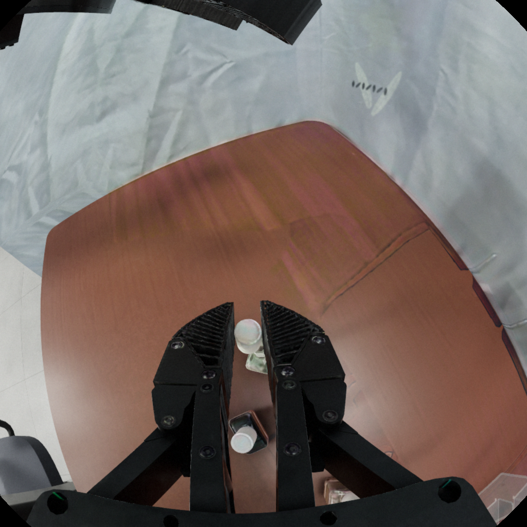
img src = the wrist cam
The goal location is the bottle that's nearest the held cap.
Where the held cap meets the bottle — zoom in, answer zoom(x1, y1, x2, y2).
zoom(190, 290, 290, 390)
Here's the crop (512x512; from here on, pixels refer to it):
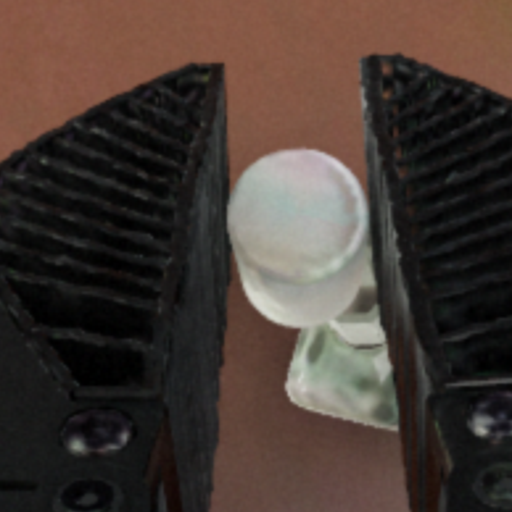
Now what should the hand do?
Swing the held cap's top 6 degrees to the left, pivoting on its bottom. Move the held cap 6.0 mm to the right. Then push it straight on.
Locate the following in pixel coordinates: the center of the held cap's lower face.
[301, 268]
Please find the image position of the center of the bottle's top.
[354, 284]
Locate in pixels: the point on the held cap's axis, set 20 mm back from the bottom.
[299, 234]
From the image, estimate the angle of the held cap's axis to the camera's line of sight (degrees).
12
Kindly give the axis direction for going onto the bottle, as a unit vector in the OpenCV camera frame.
[0.05, 0.48, 0.87]
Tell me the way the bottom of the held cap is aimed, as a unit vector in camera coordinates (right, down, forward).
[-0.04, 0.51, 0.86]
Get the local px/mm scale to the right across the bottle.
7.0
